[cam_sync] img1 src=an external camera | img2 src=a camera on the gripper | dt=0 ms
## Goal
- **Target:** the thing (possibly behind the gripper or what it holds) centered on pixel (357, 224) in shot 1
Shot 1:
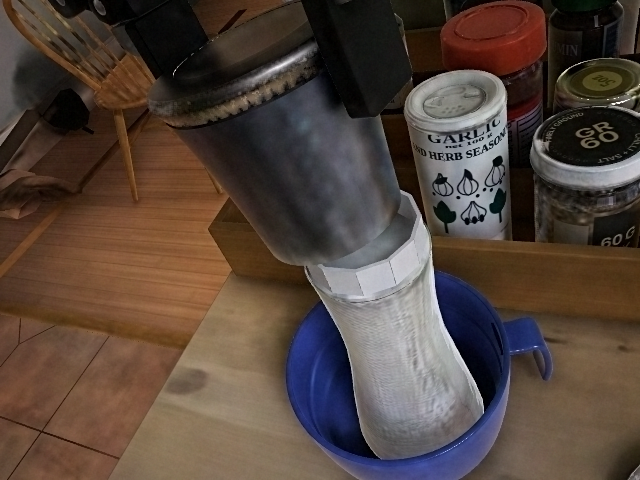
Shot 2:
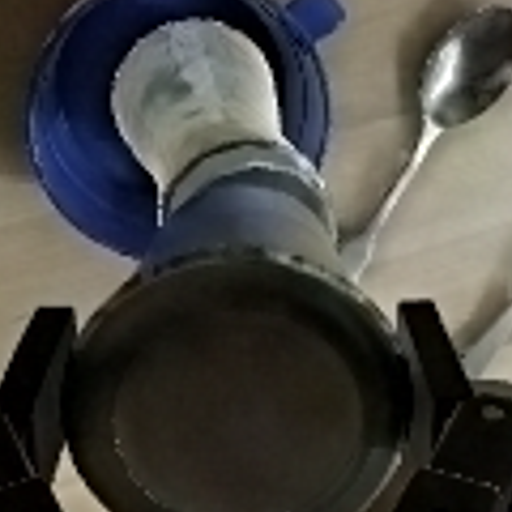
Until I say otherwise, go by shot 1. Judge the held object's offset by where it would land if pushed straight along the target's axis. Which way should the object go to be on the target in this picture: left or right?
right
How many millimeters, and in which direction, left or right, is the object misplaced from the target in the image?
7.1 mm, left
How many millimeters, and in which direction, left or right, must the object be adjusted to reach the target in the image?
7.1 mm, right
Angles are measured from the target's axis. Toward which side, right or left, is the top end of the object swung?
left
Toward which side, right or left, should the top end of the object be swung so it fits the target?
right
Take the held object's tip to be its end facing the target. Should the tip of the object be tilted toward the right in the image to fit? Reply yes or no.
no
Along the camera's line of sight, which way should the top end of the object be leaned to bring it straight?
Toward the camera
